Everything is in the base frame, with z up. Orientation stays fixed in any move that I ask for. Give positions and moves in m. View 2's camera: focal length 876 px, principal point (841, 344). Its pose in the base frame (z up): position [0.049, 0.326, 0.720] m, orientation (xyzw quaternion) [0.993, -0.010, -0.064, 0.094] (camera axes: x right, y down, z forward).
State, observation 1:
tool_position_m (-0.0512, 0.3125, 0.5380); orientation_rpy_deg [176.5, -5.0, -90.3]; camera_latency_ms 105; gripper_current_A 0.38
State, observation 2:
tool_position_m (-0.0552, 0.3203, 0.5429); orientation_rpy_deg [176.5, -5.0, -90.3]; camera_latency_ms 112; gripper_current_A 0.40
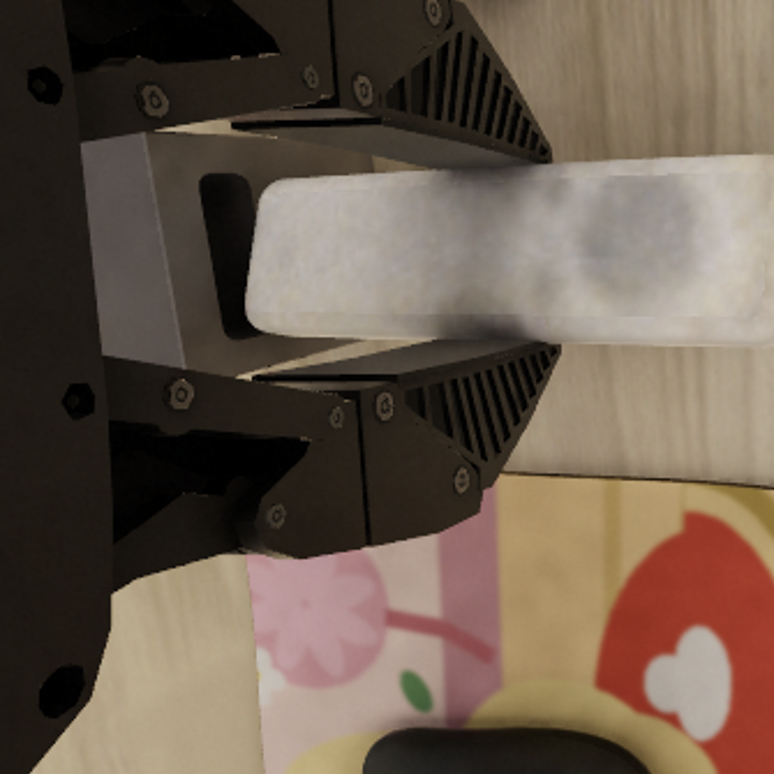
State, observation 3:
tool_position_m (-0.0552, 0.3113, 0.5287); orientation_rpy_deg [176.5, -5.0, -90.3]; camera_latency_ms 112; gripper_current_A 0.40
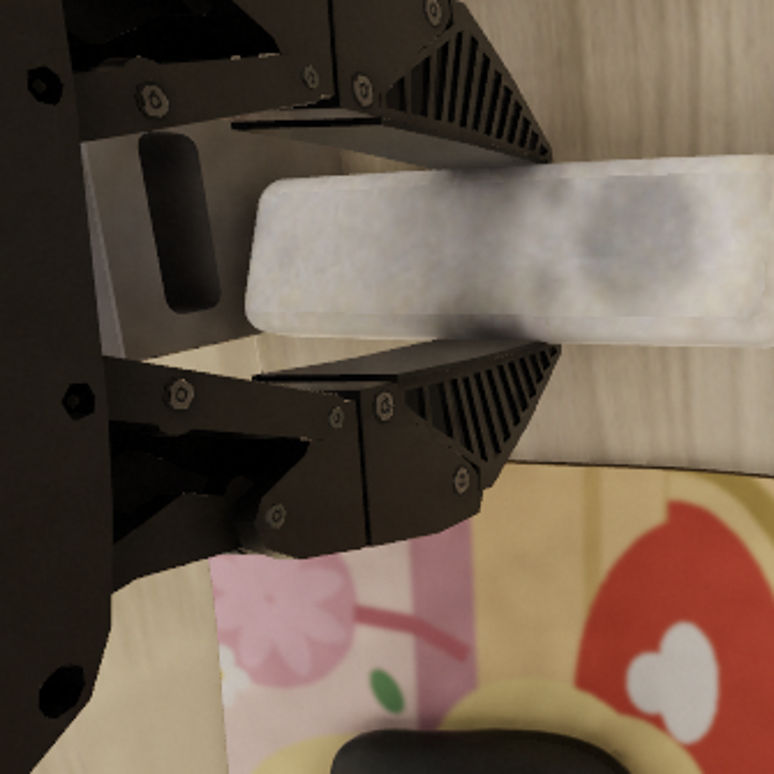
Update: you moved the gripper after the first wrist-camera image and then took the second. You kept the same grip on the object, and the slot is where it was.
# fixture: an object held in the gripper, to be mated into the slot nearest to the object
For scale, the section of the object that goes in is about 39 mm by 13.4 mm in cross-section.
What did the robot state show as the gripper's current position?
(-0.0552, 0.3113, 0.5287)
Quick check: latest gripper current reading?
0.40 A
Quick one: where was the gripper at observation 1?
(-0.0512, 0.3125, 0.5380)
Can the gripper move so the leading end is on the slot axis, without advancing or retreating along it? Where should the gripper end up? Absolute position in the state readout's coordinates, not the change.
(-0.0552, 0.3211, 0.5482)
